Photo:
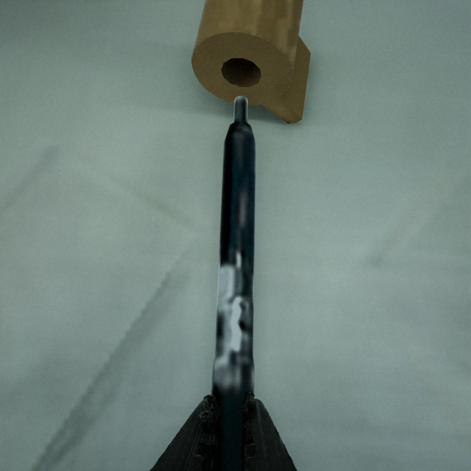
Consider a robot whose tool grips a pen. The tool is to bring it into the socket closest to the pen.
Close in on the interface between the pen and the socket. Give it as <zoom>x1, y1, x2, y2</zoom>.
<zoom>170, 40, 320, 190</zoom>
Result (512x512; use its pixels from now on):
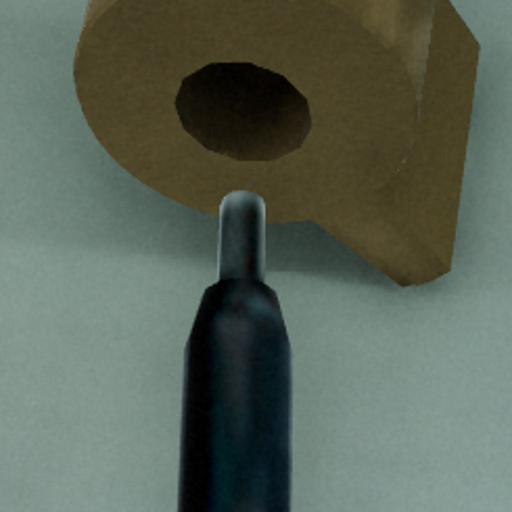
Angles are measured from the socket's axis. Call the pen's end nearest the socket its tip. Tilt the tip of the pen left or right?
Right
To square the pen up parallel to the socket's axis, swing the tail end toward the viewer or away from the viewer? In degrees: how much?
4° away
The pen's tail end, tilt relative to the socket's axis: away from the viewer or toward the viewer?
toward
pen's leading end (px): (242, 205)
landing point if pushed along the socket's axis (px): (258, 120)
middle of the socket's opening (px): (243, 114)
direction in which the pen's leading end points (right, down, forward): [0.03, -0.95, 0.33]
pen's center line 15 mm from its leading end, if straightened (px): (218, 335)
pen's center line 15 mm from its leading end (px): (239, 332)
